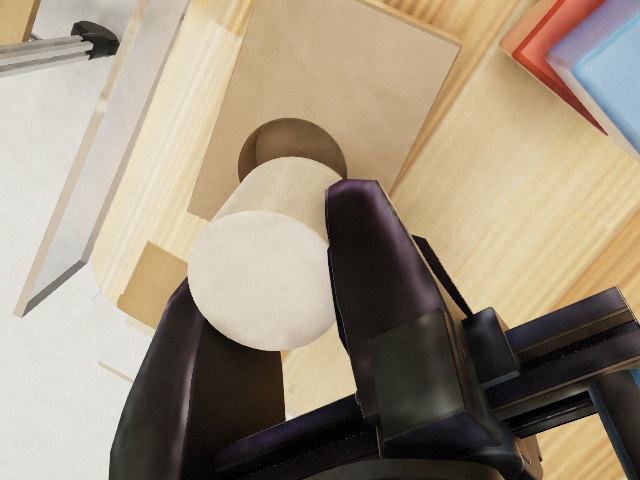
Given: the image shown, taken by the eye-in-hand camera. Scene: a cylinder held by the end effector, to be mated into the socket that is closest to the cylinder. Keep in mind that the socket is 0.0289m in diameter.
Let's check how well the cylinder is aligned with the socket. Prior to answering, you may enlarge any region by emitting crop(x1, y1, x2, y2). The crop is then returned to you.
crop(160, 120, 440, 400)
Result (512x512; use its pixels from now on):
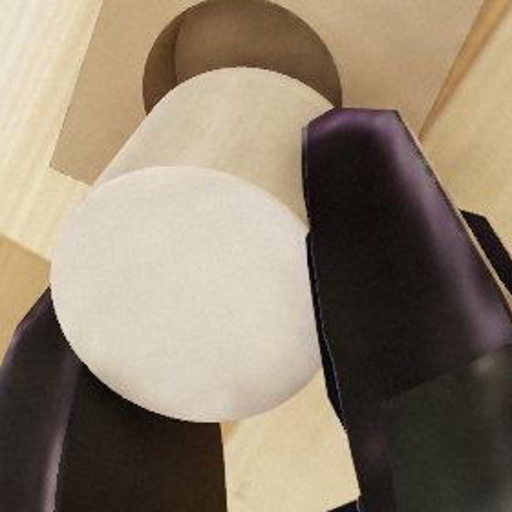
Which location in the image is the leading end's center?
(249, 179)
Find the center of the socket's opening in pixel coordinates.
(241, 97)
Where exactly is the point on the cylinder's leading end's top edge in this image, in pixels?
(246, 65)
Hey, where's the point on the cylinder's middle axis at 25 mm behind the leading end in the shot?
(202, 278)
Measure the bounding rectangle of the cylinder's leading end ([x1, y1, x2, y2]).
[135, 66, 366, 282]
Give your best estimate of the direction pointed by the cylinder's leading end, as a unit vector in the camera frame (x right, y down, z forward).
[0.15, -0.43, 0.89]
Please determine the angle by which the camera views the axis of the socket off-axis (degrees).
20.2°
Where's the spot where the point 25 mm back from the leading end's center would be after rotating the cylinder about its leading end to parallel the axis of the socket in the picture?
(200, 267)
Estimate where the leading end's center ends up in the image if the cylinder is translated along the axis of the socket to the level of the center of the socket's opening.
(285, 115)
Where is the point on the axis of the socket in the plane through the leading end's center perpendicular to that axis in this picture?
(196, 158)
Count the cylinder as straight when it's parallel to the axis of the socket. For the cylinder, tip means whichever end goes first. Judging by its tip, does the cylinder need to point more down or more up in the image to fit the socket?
down
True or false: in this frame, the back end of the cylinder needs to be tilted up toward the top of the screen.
True
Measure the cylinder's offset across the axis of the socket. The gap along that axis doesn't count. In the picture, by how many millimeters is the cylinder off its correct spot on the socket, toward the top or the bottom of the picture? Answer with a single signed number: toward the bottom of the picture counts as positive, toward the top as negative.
+2.2 mm
